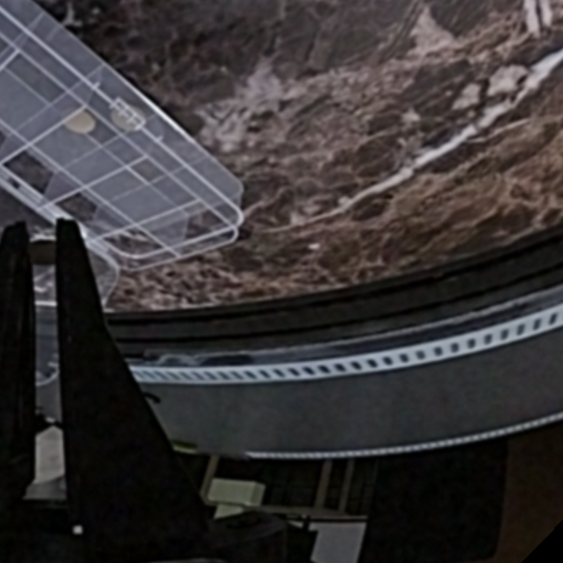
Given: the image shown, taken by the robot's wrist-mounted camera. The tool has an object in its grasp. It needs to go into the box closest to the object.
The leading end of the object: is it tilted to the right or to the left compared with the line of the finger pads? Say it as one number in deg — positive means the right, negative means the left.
0

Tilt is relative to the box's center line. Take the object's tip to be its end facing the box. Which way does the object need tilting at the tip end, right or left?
Right

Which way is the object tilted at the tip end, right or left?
Left

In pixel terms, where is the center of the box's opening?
(85, 150)

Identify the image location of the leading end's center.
(44, 243)

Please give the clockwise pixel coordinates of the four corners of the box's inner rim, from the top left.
(31, 144), (86, 107), (145, 155), (85, 186)

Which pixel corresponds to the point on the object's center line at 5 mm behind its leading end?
(44, 260)

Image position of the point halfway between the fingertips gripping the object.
(42, 233)

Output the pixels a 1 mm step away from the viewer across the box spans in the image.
2.0

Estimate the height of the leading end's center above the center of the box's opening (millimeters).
35.1 mm

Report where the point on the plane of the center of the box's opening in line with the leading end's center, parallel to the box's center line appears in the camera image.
(84, 150)

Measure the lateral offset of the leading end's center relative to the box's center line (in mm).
0.4 mm

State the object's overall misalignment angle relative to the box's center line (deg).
22 degrees
